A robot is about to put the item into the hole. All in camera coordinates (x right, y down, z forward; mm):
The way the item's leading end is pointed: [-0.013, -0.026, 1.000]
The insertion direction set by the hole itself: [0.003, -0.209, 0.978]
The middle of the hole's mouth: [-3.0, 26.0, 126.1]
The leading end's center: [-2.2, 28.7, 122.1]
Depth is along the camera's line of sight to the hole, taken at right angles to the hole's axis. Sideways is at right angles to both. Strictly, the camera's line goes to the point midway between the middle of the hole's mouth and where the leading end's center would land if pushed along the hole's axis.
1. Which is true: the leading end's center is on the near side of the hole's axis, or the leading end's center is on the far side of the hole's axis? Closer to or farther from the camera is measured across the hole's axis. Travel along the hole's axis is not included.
Far side
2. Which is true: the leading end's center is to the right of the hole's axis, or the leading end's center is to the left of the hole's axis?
Right
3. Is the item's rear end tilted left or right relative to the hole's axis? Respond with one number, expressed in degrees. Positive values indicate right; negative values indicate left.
0
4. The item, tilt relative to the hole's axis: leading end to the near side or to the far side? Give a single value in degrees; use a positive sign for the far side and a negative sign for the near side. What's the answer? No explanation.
11
